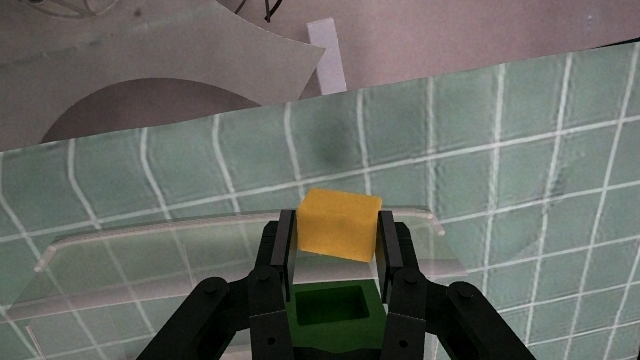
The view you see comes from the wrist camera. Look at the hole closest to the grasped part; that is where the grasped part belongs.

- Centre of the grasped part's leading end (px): [339, 243]
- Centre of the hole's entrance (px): [331, 304]
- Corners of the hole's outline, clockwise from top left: [294, 292], [360, 284], [370, 317], [297, 326]
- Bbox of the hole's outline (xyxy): [294, 284, 370, 326]
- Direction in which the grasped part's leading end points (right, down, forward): [0.01, 0.89, 0.46]
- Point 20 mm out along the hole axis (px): [330, 275]
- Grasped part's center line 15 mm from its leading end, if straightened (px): [339, 218]
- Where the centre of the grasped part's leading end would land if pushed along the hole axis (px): [340, 297]
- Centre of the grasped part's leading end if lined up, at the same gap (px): [329, 250]

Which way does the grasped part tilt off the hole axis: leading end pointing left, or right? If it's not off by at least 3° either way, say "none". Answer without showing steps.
none

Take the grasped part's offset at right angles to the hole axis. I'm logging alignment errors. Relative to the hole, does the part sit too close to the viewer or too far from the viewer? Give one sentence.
It sits too far from the viewer.

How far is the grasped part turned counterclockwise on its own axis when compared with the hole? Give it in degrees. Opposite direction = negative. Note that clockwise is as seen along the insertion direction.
-24

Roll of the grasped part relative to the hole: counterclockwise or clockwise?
Clockwise

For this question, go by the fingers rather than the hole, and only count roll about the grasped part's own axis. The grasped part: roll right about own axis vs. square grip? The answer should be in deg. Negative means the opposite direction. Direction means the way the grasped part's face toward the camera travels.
-15
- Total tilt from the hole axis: 1°
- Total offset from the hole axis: 7.0 mm
